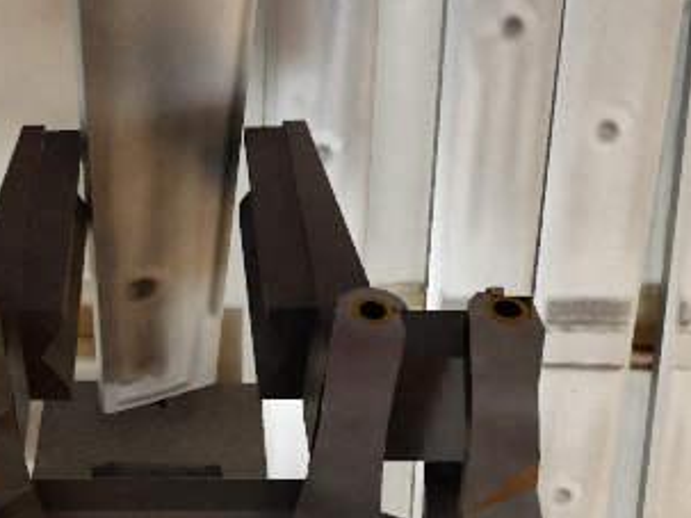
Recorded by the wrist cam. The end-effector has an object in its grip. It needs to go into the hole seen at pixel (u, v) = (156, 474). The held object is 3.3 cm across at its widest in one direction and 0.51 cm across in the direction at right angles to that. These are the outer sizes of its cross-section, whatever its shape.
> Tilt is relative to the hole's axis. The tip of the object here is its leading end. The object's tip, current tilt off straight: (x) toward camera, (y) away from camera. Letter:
y

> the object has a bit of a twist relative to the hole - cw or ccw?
ccw

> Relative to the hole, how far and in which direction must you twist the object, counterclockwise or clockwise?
Twist it 21° clockwise.

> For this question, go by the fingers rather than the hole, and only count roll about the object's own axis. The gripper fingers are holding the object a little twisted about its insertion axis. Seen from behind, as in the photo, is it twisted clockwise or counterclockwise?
Counterclockwise

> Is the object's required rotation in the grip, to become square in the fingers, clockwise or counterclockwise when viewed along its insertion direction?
Clockwise

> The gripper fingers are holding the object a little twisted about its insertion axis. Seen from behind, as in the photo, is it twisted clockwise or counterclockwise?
Counterclockwise

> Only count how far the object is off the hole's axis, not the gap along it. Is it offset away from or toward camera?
Away
